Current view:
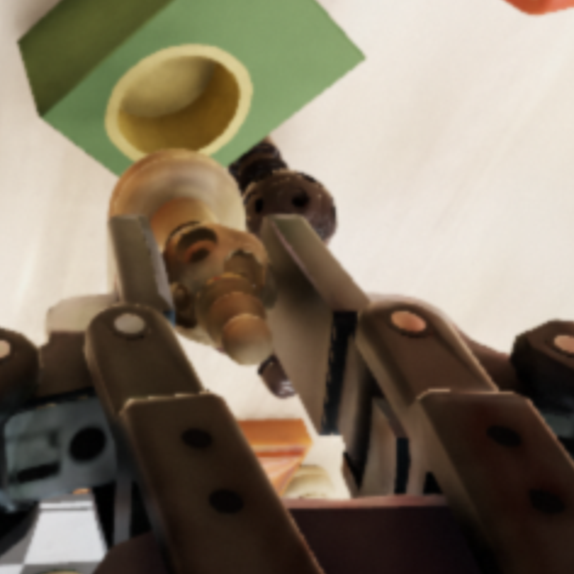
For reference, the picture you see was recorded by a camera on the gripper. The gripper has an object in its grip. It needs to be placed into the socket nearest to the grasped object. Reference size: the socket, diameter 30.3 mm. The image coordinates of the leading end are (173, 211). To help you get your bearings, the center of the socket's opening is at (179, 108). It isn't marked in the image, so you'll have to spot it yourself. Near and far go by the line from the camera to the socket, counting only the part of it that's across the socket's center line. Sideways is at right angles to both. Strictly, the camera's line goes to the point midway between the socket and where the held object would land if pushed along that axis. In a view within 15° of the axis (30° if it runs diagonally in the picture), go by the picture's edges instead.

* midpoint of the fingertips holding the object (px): (201, 259)
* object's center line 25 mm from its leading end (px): (195, 252)
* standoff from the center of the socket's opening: 28.6 mm
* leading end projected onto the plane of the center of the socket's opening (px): (140, 134)
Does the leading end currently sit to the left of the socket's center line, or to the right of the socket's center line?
left
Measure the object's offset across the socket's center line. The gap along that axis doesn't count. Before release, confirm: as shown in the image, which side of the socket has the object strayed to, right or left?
Left
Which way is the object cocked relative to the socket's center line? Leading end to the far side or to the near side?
far side
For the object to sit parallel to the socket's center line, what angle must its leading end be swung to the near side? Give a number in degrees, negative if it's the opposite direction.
25
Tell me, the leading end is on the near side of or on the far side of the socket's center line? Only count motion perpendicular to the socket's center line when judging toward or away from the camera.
far side
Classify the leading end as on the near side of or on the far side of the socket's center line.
far side
